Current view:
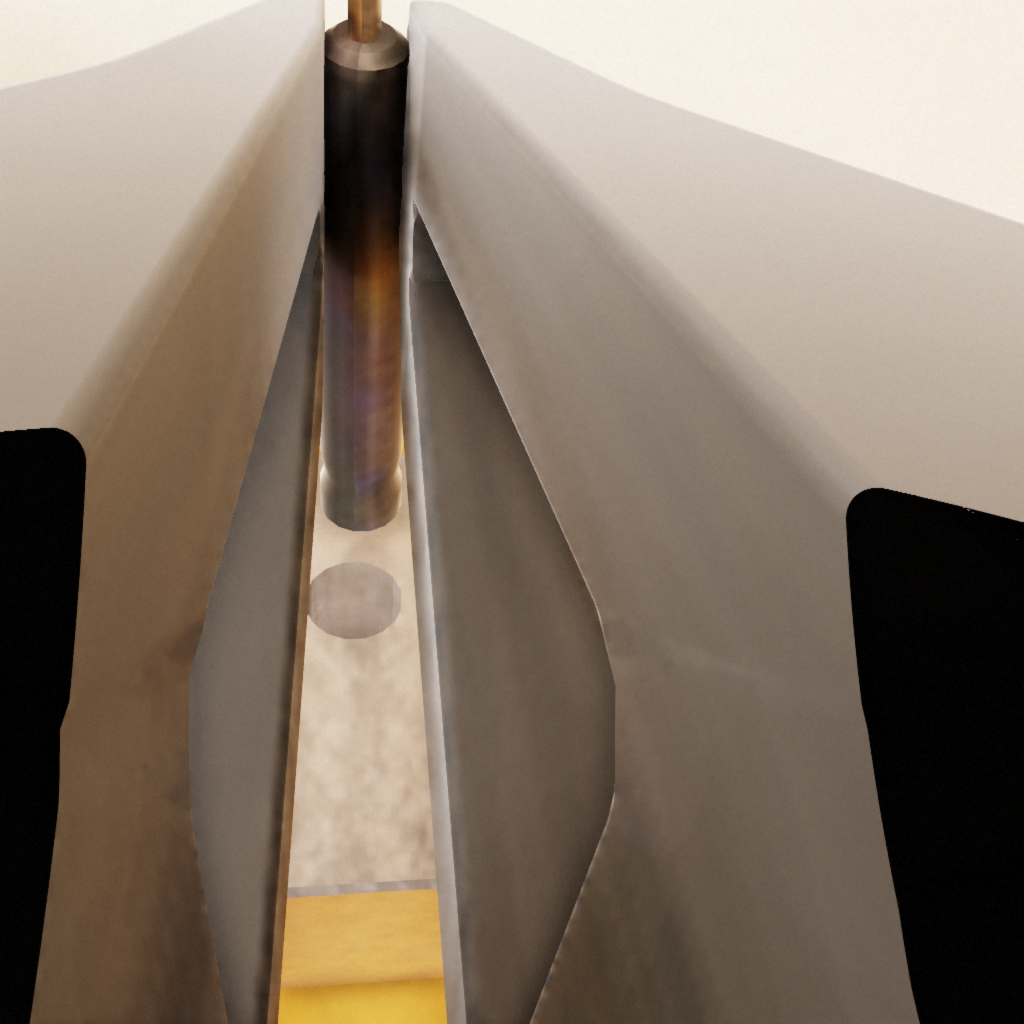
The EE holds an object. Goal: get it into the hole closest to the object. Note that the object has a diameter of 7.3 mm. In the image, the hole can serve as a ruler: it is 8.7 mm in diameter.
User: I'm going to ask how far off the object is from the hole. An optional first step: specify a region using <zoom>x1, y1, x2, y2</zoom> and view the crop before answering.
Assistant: <zoom>120, 210, 620, 710</zoom>
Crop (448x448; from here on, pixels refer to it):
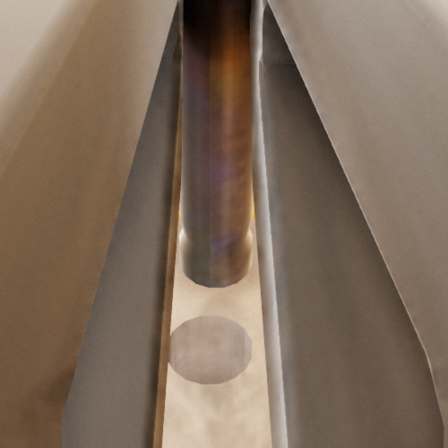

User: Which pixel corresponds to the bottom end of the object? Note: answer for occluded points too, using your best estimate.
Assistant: (215, 263)

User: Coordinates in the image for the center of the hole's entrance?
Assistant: (209, 349)

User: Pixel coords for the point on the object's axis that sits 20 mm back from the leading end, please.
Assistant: (216, 122)

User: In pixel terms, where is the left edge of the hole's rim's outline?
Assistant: (165, 349)

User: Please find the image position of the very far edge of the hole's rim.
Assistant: (209, 315)

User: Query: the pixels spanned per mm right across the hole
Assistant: 9.9

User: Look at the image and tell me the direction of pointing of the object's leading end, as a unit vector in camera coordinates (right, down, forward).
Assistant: [-0.10, 0.62, 0.78]

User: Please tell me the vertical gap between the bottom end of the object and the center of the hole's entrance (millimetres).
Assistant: 5

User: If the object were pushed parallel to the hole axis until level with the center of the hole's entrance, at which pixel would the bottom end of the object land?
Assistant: (215, 297)

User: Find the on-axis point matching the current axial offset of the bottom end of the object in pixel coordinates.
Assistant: (209, 316)

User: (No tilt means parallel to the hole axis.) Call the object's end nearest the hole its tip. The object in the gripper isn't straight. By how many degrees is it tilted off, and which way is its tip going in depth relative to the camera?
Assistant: 3°, tip away from the camera

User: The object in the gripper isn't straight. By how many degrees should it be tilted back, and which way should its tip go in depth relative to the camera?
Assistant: 3°, tip toward the camera

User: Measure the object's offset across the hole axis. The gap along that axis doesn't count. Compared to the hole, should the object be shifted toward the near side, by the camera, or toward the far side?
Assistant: Toward the near side, 7 mm.

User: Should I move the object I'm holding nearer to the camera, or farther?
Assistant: I should move it nearer.
